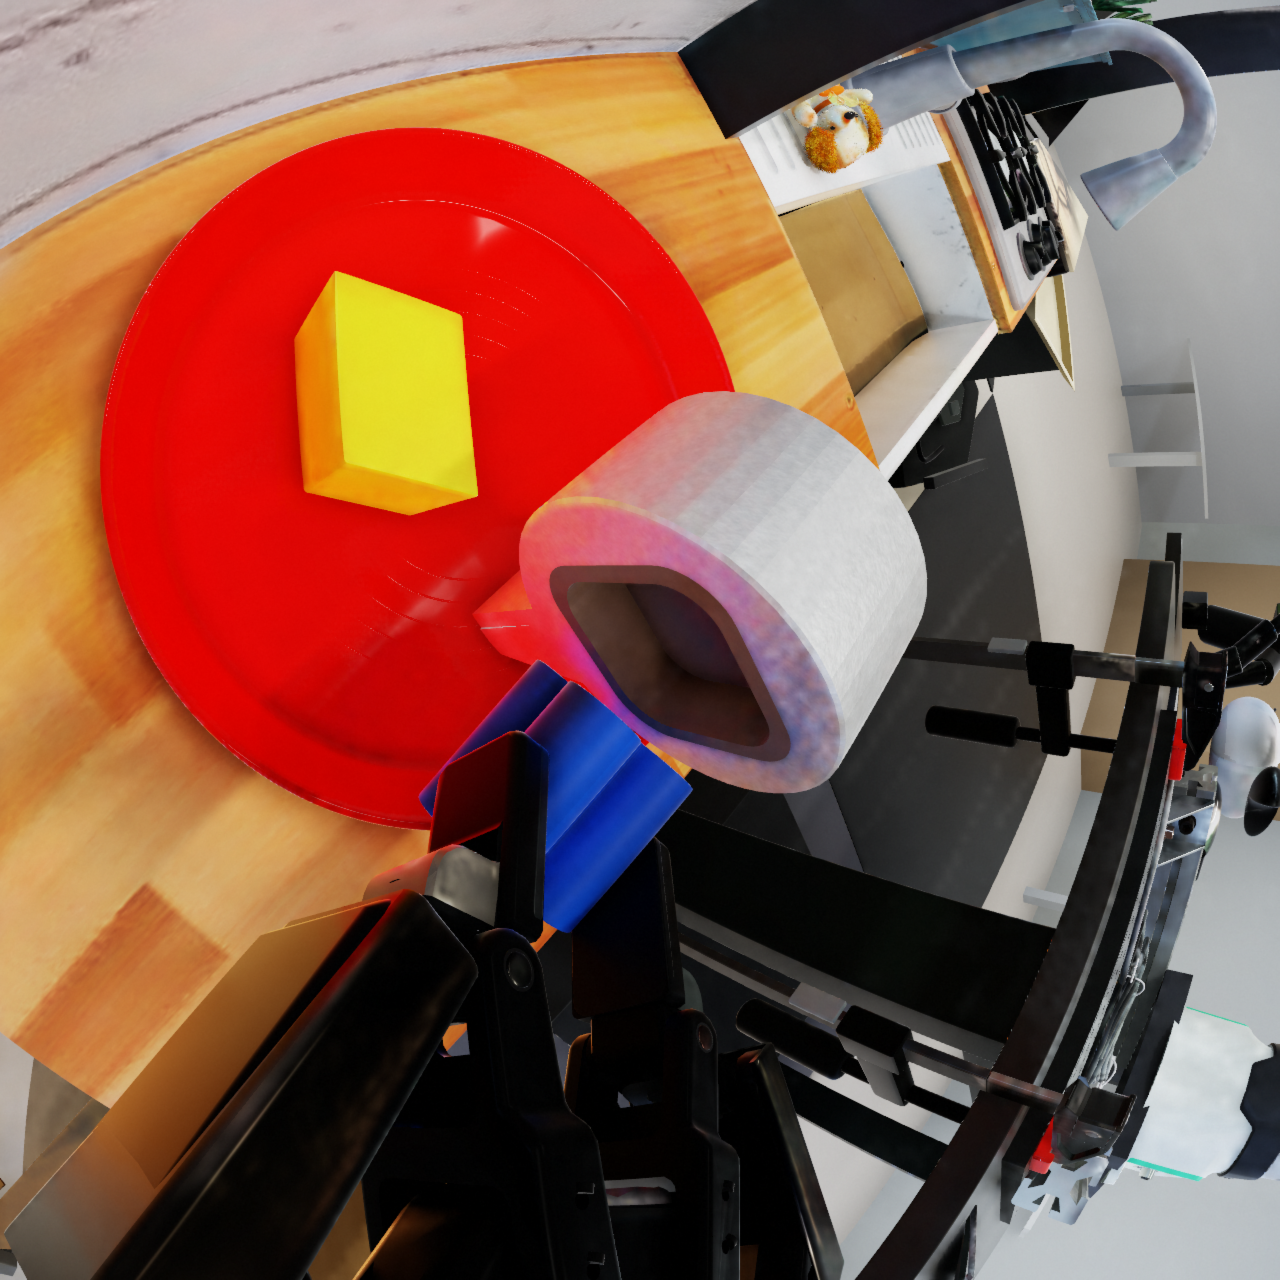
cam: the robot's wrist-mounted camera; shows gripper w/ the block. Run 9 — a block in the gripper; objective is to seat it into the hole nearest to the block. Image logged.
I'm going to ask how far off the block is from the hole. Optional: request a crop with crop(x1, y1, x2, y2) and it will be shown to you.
crop(450, 510, 840, 900)
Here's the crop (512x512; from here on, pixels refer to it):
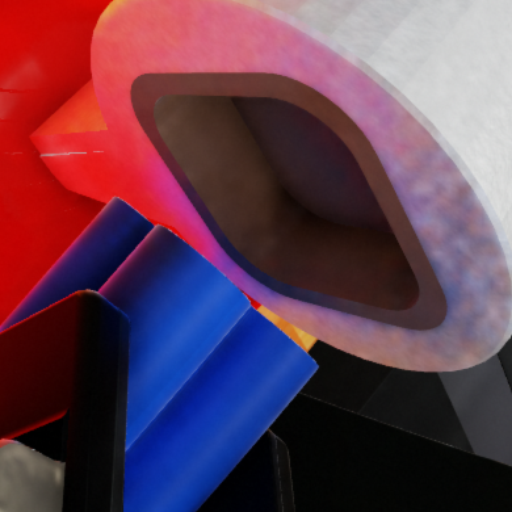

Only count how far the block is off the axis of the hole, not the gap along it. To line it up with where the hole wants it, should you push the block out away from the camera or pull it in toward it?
Pull in

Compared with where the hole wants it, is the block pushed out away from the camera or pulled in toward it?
Pushed out

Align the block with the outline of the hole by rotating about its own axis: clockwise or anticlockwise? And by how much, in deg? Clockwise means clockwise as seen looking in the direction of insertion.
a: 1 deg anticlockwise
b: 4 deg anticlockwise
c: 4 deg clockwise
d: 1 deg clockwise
c
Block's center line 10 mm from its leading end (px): (173, 328)
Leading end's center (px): (214, 280)

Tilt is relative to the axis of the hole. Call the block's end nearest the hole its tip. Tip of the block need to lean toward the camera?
No

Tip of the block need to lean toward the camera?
No
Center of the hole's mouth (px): (281, 204)

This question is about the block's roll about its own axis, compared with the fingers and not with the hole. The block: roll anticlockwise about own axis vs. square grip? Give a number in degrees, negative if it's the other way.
4
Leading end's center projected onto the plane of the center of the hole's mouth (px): (242, 248)
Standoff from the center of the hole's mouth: 7.4 mm
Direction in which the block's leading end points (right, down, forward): [0.64, -0.74, 0.20]
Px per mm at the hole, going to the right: 7.1
